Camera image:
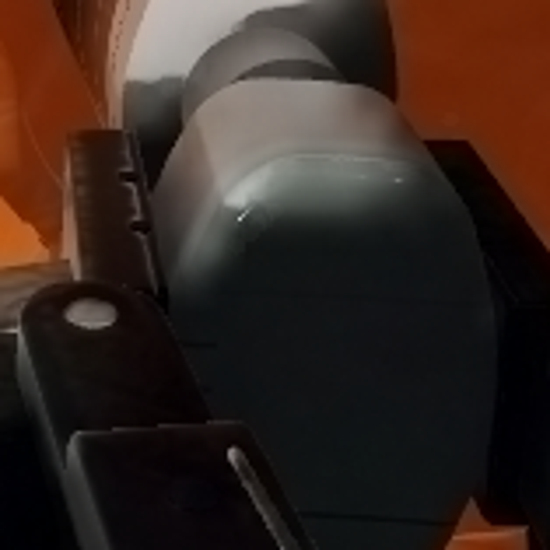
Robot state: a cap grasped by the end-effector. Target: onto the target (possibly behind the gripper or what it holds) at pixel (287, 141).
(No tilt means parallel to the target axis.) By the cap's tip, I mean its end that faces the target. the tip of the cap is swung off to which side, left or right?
right
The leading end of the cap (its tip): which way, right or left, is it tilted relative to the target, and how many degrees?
Right, 4°
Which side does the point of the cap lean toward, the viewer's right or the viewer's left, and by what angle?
The viewer's right, 4°
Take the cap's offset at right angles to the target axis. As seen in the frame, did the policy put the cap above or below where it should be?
Below
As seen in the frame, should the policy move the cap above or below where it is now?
Above
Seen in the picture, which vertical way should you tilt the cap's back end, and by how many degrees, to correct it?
Up, 2°
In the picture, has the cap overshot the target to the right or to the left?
It has overshot to the left.
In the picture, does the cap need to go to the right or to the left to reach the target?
It needs to go to the right.
